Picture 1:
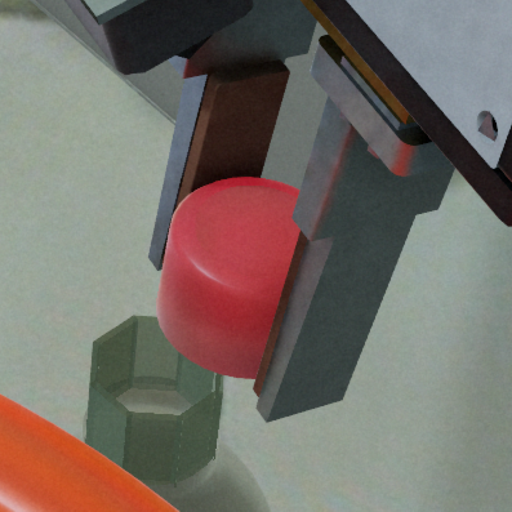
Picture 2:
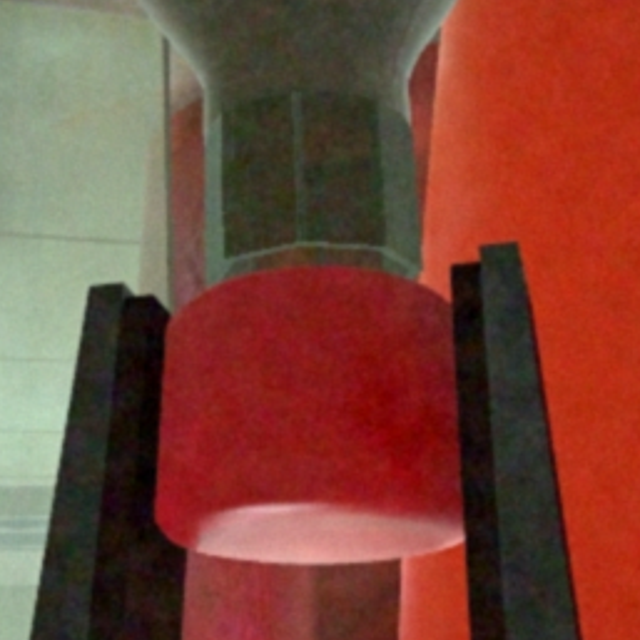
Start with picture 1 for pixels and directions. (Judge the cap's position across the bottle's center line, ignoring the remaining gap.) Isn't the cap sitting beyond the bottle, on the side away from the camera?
Yes
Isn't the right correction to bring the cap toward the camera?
Yes
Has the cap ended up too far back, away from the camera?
Yes
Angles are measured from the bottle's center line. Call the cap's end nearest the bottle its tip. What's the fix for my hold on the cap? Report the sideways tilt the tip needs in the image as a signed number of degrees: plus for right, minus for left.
4°
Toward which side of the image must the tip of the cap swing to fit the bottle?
Right
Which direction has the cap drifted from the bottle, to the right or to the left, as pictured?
It has drifted to the right.
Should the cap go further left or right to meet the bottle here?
left
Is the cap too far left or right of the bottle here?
right
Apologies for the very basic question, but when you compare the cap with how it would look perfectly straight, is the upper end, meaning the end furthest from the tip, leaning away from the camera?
Yes
